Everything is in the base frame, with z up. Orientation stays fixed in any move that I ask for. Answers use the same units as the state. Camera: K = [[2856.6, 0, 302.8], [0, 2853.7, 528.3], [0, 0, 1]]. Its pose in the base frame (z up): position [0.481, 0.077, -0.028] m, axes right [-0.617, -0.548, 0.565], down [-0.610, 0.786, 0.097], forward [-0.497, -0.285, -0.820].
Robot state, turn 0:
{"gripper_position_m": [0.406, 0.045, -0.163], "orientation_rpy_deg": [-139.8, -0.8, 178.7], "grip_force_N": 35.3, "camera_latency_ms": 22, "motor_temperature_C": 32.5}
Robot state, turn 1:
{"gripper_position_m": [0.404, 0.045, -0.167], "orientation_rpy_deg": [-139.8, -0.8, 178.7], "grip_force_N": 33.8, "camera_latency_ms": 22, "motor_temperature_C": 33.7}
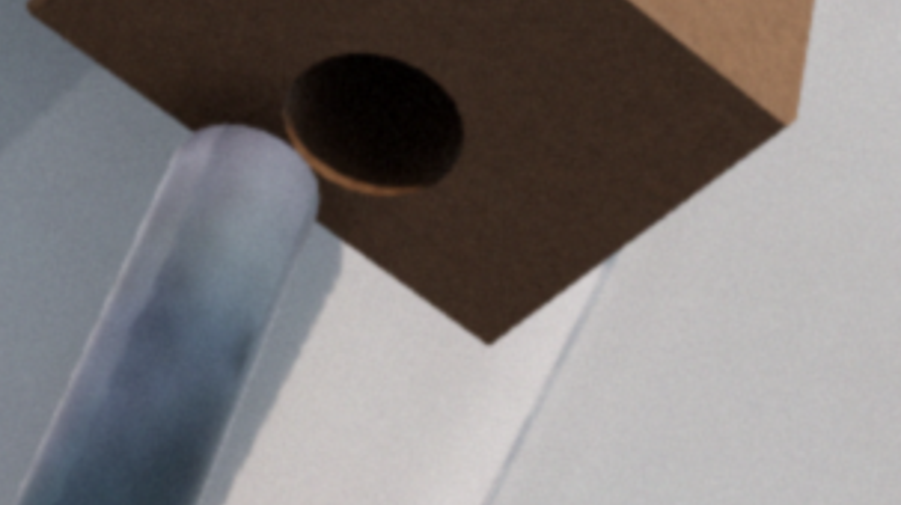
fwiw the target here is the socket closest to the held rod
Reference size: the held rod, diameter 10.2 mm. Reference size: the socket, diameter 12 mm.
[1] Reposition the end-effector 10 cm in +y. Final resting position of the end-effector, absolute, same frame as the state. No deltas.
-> [0.404, 0.145, -0.167]
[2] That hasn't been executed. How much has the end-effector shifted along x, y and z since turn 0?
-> [-0.002, 0.000, -0.004]
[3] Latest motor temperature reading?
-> 33.7 C
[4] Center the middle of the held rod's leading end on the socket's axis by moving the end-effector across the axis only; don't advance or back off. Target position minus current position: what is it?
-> [-0.002, -0.004, 0.007]
